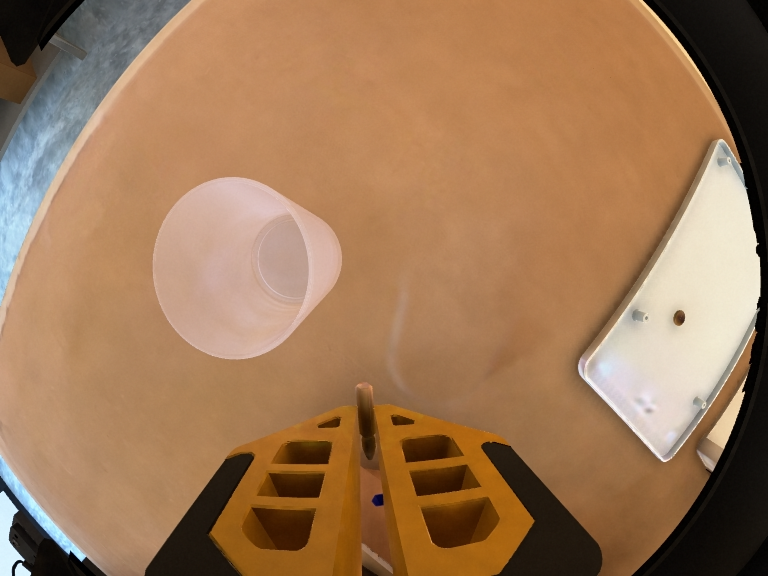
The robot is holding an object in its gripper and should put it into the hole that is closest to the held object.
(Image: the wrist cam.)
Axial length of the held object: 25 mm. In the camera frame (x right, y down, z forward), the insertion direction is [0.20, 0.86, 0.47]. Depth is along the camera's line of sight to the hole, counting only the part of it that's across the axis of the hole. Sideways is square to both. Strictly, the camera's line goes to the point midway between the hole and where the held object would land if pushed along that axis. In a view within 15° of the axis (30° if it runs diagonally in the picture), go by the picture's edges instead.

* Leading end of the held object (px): (370,458)
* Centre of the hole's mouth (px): (379,500)
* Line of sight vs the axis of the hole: 30.0°
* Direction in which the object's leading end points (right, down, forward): [0.05, 0.97, 0.24]
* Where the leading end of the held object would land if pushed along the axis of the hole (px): (391,505)

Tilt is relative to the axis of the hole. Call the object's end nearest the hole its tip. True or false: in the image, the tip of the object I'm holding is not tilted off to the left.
False

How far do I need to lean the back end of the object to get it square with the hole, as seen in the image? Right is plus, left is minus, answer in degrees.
-13.3°

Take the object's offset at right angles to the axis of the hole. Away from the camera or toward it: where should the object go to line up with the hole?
Away from it

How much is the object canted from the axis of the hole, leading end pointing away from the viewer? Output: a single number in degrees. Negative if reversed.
-10.9

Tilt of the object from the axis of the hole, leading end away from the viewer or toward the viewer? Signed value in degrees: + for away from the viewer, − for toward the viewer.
-10.9
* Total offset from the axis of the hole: 0.0051 m
